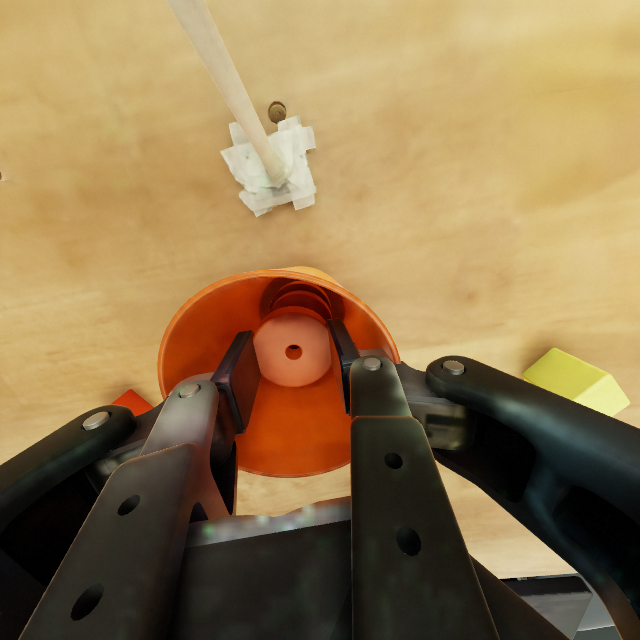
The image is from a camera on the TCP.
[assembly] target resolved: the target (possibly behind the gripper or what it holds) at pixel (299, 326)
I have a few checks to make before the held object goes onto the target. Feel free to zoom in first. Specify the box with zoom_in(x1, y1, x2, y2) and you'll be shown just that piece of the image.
zoom_in(230, 280, 390, 440)
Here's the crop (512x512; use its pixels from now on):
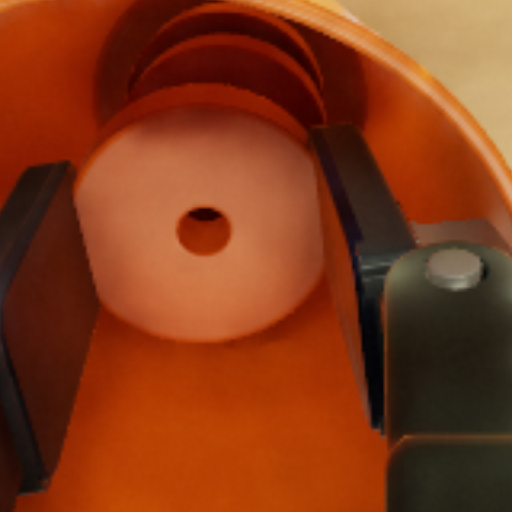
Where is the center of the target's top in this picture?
[222, 149]
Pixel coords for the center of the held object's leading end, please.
[205, 199]
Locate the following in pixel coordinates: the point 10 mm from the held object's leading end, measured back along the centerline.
[203, 233]
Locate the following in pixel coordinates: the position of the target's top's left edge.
[117, 122]
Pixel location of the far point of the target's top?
[198, 240]
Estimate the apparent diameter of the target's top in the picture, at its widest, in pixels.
215
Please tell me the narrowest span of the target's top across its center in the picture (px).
195
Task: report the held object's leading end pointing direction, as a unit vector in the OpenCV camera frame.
[-0.09, -0.36, 0.93]
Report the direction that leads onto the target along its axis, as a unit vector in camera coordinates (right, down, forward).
[0.01, -0.34, 0.94]
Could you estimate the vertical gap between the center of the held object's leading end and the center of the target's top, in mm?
20
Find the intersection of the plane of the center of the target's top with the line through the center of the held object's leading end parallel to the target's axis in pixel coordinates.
[218, 149]
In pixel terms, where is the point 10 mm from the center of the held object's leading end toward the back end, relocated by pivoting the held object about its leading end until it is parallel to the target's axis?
[196, 231]
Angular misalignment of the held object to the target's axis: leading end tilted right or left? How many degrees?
6° left
